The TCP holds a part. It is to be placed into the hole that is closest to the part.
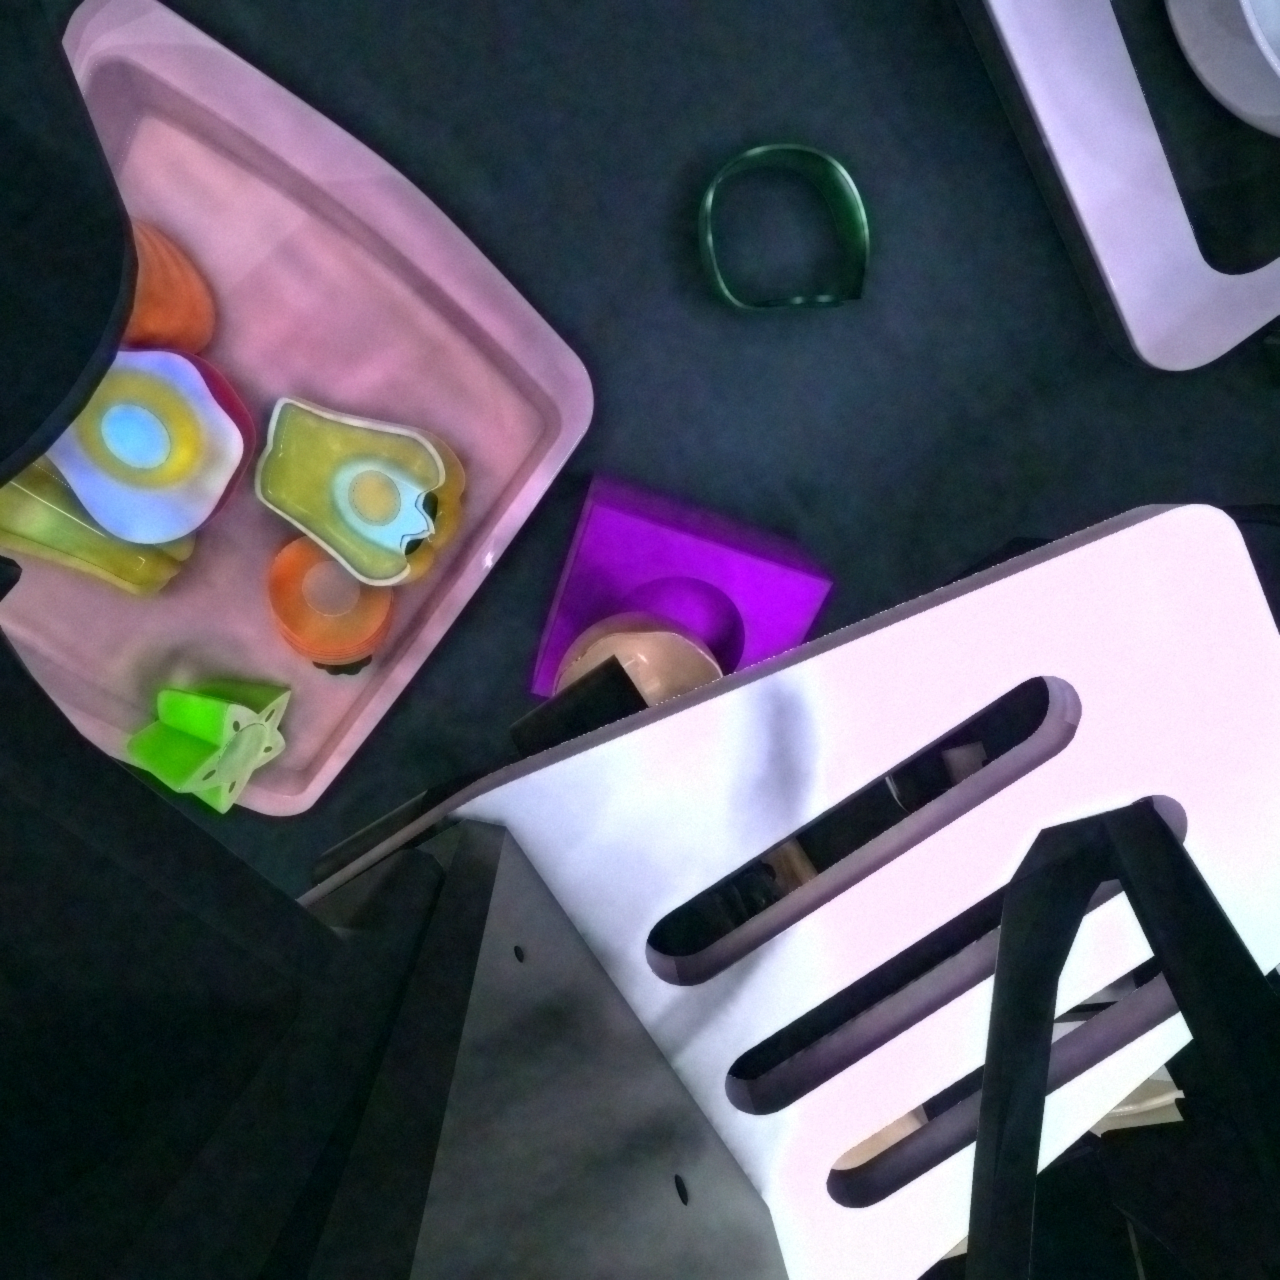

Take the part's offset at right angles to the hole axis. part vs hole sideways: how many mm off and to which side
12.8 mm, left
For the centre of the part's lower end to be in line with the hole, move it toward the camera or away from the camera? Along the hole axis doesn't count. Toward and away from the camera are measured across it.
Away
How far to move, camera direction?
4.4 mm away from the camera.
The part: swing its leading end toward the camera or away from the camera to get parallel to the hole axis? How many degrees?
Away, 1.3 degrees
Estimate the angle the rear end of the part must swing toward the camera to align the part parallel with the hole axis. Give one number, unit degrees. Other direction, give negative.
+1.3
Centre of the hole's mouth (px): (673, 643)
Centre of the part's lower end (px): (632, 653)
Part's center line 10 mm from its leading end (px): (635, 670)
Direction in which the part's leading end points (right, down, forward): [-0.08, -0.47, 0.88]
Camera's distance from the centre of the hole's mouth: 19.5 cm
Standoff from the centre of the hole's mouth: 10.5 mm
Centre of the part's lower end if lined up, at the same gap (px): (677, 659)
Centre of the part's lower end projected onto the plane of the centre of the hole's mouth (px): (631, 637)
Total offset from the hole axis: 13.6 mm
